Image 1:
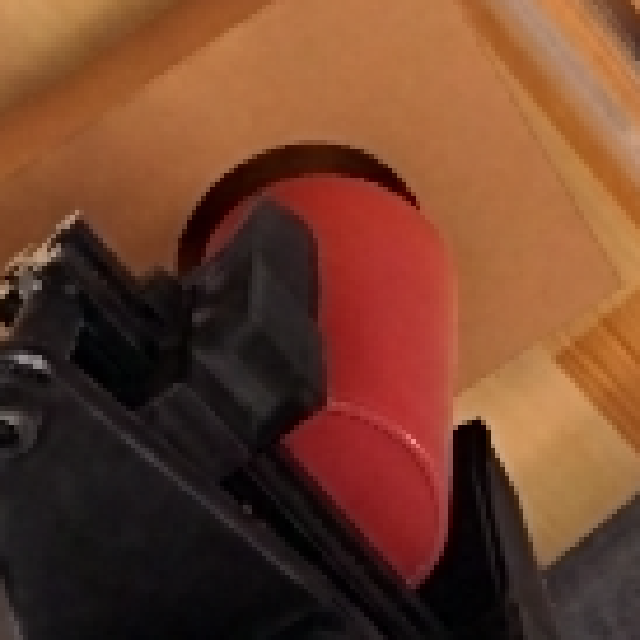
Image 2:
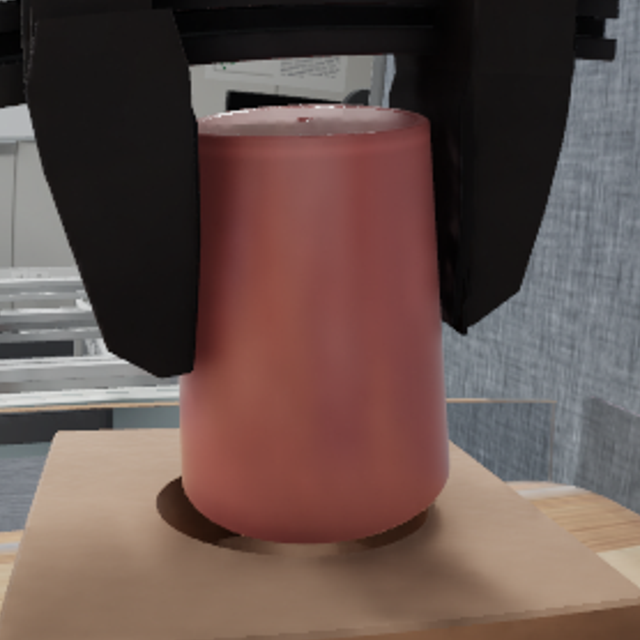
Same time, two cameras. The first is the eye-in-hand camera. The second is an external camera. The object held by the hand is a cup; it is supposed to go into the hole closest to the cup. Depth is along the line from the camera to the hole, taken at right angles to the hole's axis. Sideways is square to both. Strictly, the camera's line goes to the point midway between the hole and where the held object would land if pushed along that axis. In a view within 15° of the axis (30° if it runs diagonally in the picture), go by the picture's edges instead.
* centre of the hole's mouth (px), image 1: [303, 262]
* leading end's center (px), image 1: [327, 293]
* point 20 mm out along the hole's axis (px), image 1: [332, 326]
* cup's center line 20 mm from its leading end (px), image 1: [323, 362]
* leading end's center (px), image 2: [315, 462]
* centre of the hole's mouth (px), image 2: [292, 500]
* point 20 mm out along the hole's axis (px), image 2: [297, 374]
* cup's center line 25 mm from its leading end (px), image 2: [309, 313]
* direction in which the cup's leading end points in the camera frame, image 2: [-0.03, 0.84, 0.54]
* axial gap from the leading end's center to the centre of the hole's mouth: 5.8 mm
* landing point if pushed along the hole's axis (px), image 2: [313, 497]
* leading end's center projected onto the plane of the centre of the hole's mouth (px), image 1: [318, 275]
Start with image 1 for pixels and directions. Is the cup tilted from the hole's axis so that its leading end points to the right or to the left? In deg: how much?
14° right
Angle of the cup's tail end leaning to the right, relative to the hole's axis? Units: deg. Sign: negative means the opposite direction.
-14
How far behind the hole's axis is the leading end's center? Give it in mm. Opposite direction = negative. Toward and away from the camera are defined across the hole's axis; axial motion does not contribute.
3.5
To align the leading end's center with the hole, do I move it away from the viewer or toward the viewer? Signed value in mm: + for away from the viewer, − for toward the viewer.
-3.5
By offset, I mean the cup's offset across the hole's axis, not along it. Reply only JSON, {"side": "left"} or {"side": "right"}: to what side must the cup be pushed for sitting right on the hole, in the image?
{"side": "left"}
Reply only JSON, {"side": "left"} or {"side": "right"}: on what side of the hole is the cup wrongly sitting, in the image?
{"side": "right"}
